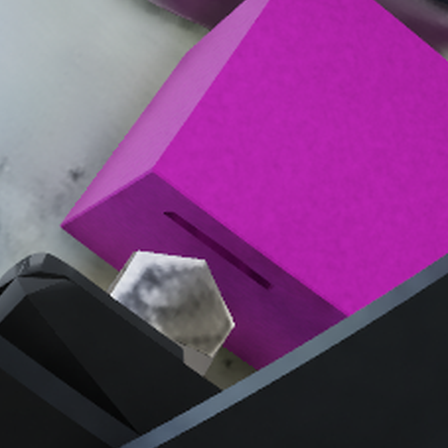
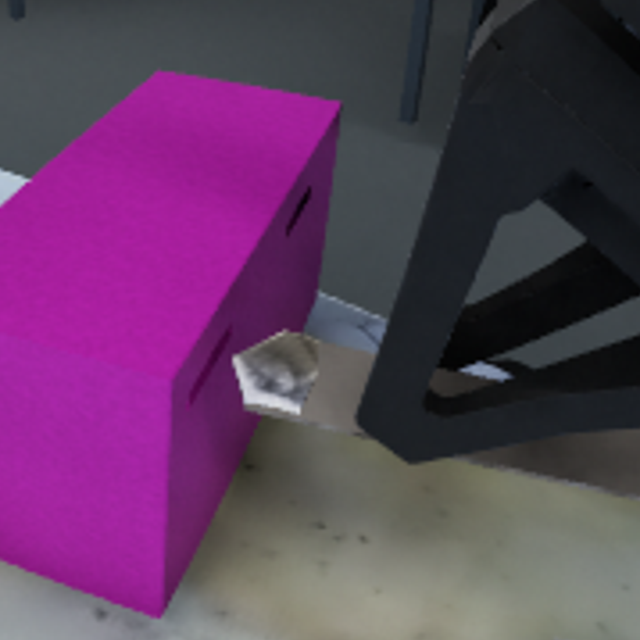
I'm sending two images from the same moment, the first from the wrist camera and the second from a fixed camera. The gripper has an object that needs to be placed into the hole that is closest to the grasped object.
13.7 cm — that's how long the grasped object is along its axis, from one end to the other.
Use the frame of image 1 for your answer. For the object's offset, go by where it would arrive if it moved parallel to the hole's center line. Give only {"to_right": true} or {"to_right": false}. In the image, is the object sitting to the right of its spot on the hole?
{"to_right": false}

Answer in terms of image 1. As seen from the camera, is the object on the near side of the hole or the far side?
near

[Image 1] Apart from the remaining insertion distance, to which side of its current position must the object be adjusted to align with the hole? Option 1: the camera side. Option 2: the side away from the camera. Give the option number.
2

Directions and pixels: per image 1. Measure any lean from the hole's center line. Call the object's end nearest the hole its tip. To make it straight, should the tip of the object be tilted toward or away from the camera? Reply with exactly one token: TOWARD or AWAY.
TOWARD

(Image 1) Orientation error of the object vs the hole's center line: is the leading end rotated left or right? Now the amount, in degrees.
Left, 1°
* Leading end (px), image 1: (202, 260)
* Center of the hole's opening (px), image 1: (221, 250)
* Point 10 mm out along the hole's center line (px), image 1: (195, 290)
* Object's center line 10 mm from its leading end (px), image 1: (176, 301)
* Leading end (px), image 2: (232, 361)
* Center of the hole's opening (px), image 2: (210, 363)
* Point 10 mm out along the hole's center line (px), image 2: (255, 375)
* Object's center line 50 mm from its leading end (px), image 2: (475, 415)
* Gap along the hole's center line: 5.6 mm
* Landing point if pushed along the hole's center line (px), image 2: (206, 354)
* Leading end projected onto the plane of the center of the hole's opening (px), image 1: (217, 238)

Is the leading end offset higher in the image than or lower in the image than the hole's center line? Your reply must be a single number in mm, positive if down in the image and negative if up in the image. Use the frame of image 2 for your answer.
-1.6

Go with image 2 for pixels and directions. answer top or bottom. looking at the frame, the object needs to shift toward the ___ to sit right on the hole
bottom
